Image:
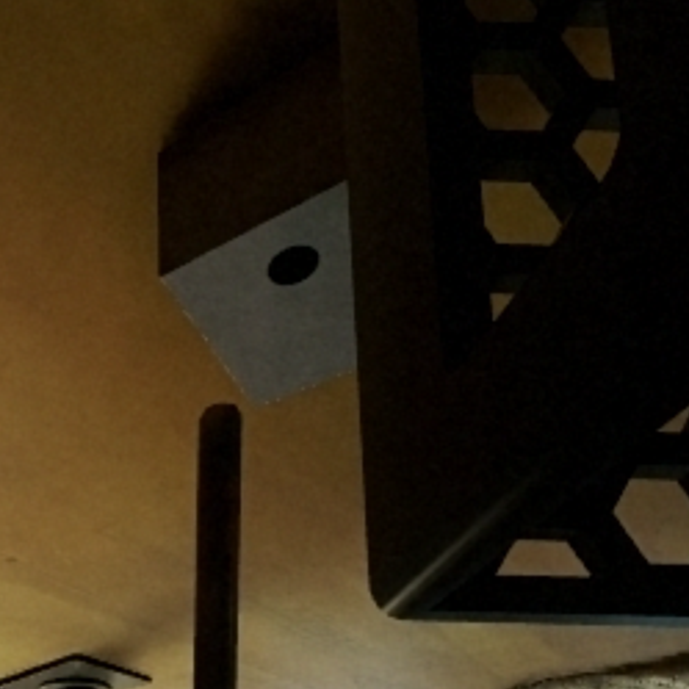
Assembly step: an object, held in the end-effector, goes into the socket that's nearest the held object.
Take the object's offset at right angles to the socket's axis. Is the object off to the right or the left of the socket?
It's off to the left.

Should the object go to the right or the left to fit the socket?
It should go to the right.

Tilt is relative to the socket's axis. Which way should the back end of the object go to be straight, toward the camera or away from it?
Toward the camera, by 11°.

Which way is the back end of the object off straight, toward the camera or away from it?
Away from the camera, by 11°.

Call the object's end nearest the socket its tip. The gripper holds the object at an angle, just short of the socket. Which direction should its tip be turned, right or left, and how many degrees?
Left, 3 degrees

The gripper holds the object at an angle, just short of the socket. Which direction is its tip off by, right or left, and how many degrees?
Right, 3 degrees

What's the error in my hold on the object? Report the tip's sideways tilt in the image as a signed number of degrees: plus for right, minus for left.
3°
